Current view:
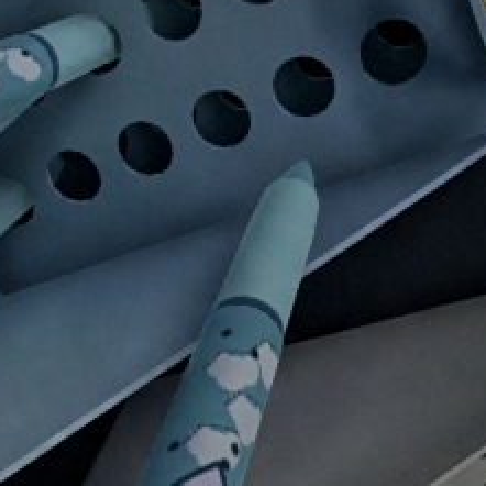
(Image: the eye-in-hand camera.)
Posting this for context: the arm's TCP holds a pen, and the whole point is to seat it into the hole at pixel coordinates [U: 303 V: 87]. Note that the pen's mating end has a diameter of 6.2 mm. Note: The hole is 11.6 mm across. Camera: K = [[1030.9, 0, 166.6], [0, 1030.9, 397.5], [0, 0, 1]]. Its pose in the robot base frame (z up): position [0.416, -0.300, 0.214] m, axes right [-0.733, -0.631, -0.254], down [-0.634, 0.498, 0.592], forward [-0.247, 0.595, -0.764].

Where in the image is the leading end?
[303, 166]

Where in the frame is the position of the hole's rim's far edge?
[292, 116]

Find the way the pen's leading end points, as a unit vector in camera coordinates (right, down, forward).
[0.26, -0.61, 0.75]

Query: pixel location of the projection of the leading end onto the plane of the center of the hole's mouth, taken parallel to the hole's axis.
[318, 125]

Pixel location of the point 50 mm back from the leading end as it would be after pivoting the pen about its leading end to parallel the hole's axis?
[247, 320]

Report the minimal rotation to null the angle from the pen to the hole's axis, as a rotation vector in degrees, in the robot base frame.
[1, 1, 0]

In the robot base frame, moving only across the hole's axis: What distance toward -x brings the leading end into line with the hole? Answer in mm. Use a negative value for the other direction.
-7

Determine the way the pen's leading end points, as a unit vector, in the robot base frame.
[0.02, -0.02, -1.00]

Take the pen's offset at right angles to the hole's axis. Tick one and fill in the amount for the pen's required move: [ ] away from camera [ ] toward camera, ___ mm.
Toward camera, 6 mm

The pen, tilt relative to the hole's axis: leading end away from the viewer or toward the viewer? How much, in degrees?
toward, 1°

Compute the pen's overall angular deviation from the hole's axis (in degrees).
1°
